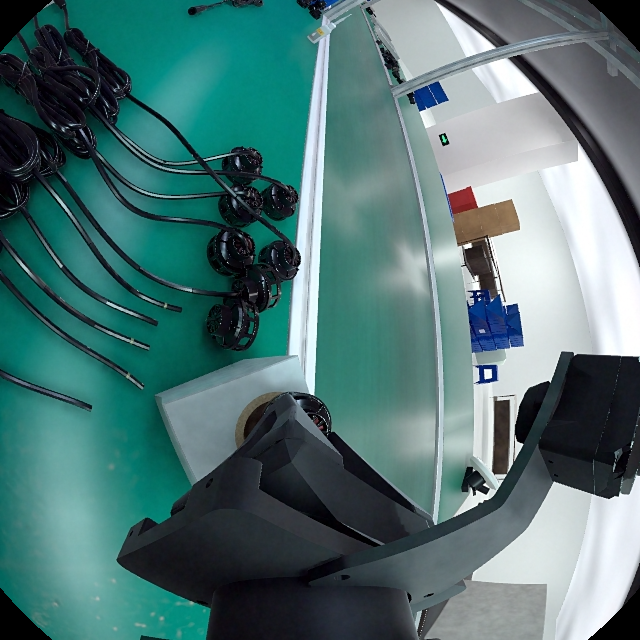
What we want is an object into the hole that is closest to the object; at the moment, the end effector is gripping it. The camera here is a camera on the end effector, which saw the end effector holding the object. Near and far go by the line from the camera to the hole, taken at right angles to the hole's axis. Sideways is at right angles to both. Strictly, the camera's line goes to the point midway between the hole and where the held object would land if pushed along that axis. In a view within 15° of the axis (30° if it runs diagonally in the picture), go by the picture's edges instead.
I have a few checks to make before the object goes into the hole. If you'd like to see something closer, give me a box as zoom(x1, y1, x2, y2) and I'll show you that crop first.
zoom(200, 340, 340, 480)
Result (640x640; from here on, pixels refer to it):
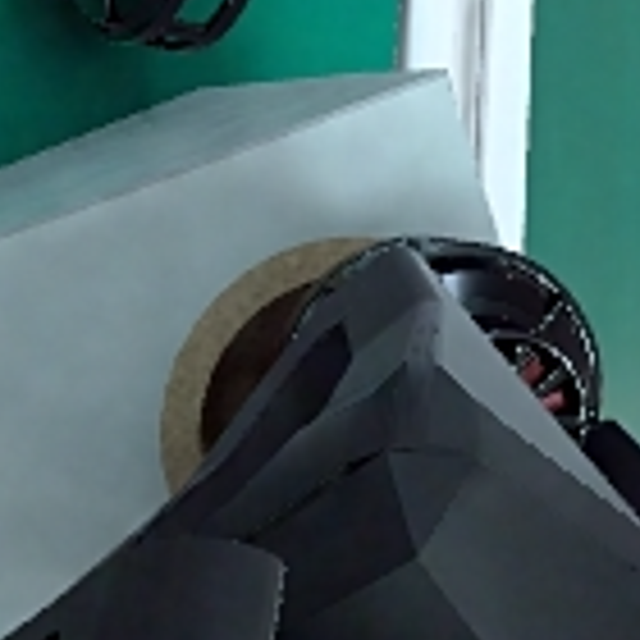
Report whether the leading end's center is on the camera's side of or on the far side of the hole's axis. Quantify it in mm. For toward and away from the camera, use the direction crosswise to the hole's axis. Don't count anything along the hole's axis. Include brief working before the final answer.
Leading end at (416, 381), hole at (350, 428)
Gap along the axis ≈ 3.2 mm
Pushed straight in, it lands at (405, 377)
Its miss has a component of 26.1 px away from the camera
Scale that way ≈ 6.91 px/mm
Offset = 26.1 / 6.91 = 3.8 mm
So: 3.8 mm to the far side
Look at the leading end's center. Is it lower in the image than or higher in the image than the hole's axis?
higher
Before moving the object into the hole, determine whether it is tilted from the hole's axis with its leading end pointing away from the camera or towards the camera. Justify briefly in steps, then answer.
If it were straight, the object would be seen about 28° from end-on
It's seen about 25° from end-on
Its rear end leans 28 - 25 = 3° towards the camera, so its leading end points away from the camera
So: away
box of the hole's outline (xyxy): [198, 274, 488, 574]
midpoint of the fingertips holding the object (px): (476, 370)
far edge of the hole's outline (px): (472, 485)
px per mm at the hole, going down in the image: 7.6
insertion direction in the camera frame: [-0.52, 0.13, 0.84]
